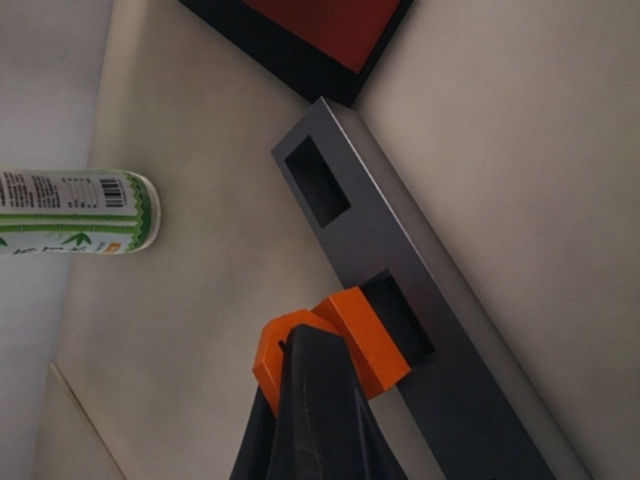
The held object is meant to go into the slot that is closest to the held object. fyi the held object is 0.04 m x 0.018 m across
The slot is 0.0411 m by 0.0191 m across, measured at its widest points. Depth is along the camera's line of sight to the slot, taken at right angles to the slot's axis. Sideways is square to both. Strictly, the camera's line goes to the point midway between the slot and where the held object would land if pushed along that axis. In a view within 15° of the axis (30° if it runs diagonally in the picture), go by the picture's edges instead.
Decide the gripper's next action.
Tilt the held object's back end 4° to the near side, pivoting on its leading end. Twist it 4° clockwise, as seen from its back end. Move the held object 1.3 cm to the near side. Then push it straight in.

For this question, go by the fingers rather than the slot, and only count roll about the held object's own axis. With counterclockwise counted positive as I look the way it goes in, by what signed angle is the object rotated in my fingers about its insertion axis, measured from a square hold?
3°

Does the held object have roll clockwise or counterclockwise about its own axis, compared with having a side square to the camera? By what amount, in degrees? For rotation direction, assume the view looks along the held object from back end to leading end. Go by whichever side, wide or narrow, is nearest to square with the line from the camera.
counterclockwise, 4°
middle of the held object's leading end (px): (369, 335)
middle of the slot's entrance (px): (394, 322)
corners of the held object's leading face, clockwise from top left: (332, 306), (358, 285), (411, 370), (380, 386)
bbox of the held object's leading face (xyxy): [332, 285, 411, 386]
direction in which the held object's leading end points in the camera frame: [0.62, -0.08, 0.78]
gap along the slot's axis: 0.2 cm
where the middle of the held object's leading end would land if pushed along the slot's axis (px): (371, 334)
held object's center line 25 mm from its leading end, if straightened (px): (337, 353)
